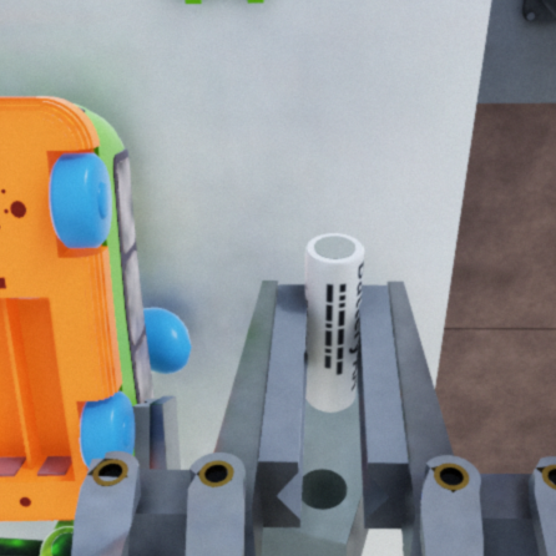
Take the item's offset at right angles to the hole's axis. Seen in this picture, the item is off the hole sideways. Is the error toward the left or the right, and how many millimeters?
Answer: Toward the right, 1.7 mm

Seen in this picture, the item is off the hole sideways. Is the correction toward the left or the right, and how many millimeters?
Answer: Toward the left, 1.7 mm

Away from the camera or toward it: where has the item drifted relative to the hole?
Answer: Away from it
